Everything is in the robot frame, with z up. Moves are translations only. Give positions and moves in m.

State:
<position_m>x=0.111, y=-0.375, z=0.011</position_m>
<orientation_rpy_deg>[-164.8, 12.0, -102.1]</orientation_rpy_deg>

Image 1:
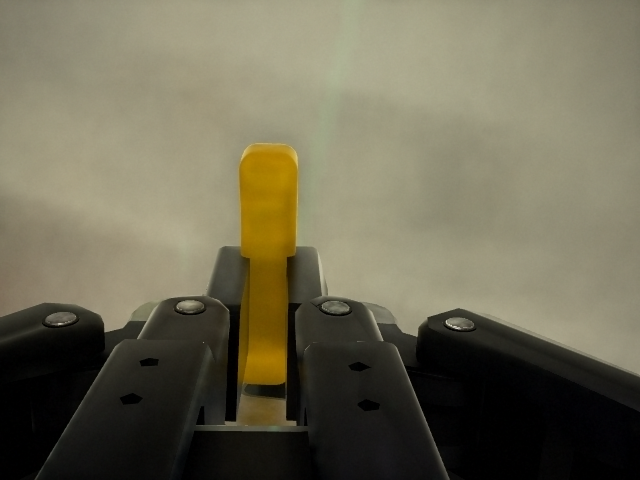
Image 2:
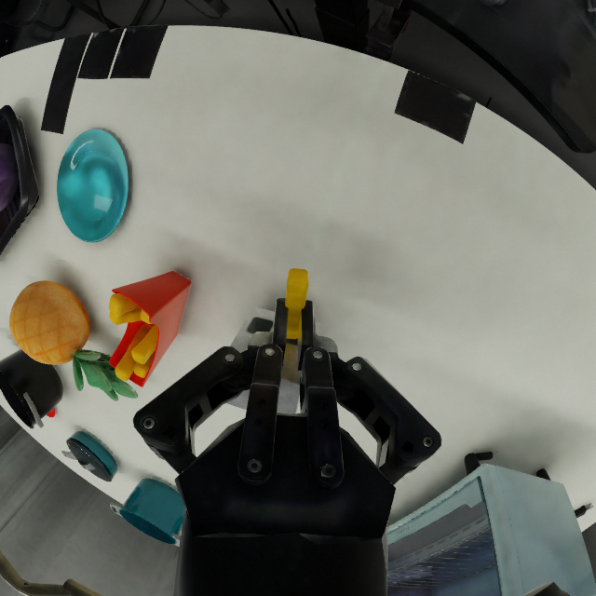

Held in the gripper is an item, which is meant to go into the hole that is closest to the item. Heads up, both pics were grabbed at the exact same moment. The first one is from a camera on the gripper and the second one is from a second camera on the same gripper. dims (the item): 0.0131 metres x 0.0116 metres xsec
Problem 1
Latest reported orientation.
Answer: [-164.8, 12.0, -102.1]
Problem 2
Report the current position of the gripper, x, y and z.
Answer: x=0.111, y=-0.375, z=0.011
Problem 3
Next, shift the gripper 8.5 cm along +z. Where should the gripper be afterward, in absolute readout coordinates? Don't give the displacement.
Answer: x=0.111, y=-0.375, z=0.096
